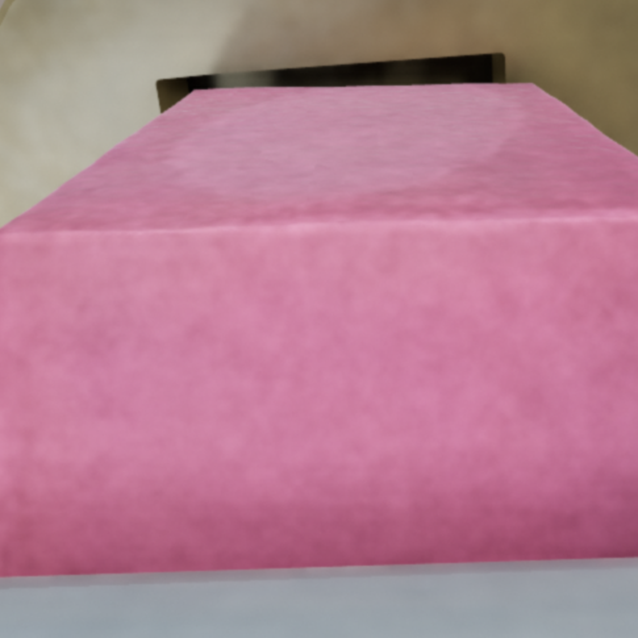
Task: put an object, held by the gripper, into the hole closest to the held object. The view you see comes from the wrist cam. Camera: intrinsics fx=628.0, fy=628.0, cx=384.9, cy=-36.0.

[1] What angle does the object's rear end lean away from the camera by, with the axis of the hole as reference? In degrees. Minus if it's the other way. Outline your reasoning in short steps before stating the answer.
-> Leading end at [365, 256]
50 mm back along its center line: [361, 505]
If it were straight, that would be at [348, 626]
The difference has a component of 100.4 px nearer to the camera
At about 7.88 px/mm, that's 100.4 / 7.88 = 12.7 mm
Its rear end leans asin(12.7 / 50) = 15° that way, so its leading end points further from the camera
=> -15
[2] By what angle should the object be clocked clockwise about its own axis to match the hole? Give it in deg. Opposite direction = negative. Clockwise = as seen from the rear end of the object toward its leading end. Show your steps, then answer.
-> Across its leading end, its midline runs from [193, 260] to [535, 252]
Matched to the hole, that would run from [193, 272] to [534, 240]
So it's rolled about 4° clockwise
=> -4
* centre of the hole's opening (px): [344, 219]
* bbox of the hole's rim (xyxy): [152, 52, 514, 364]
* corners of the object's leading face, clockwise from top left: [191, 87], [532, 81], [537, 423], [194, 433]
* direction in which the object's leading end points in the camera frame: [-0.02, 0.01, 1.00]
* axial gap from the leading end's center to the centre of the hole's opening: 9.7 mm
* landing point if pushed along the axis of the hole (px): [367, 220]
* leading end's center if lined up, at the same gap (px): [340, 255]
